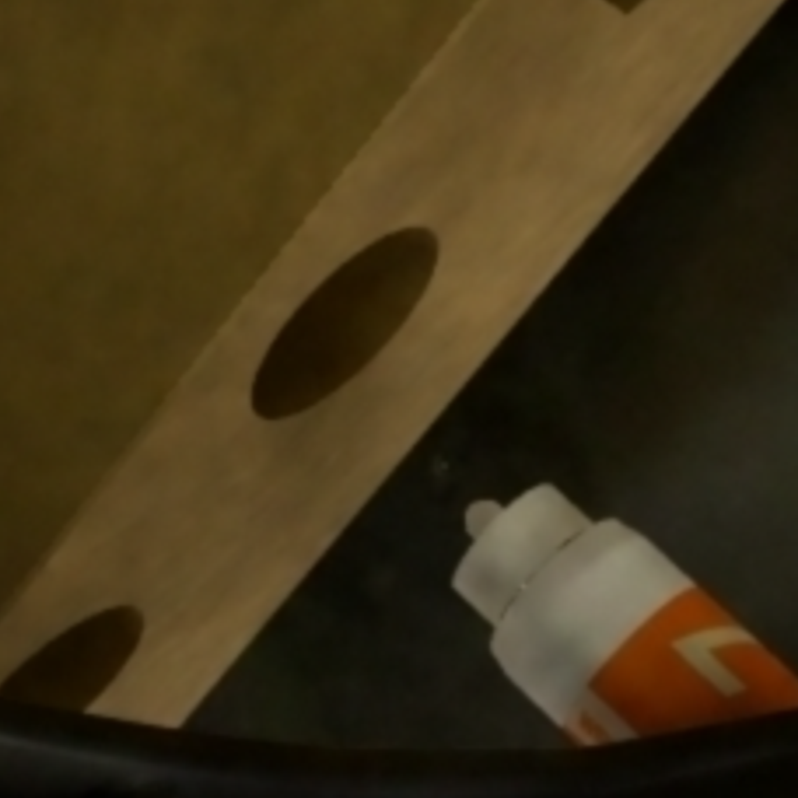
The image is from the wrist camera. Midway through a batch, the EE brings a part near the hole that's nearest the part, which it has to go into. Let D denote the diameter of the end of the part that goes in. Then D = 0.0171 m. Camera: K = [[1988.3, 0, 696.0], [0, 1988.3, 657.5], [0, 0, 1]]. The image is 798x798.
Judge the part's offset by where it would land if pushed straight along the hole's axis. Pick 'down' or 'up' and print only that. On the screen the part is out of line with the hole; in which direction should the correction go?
up
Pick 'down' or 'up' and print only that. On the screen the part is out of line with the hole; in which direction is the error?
down
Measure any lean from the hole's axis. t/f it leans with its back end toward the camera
true
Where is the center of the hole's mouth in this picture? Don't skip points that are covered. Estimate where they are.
[347, 324]
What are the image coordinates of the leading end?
[471, 506]
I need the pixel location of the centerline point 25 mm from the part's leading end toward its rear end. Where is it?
[674, 698]
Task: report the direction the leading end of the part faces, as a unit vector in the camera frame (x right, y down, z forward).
[-0.72, -0.68, 0.15]
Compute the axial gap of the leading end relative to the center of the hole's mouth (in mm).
20 mm
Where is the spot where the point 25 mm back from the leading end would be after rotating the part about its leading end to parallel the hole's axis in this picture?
[673, 702]
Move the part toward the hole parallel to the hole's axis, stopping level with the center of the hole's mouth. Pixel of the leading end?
[316, 356]
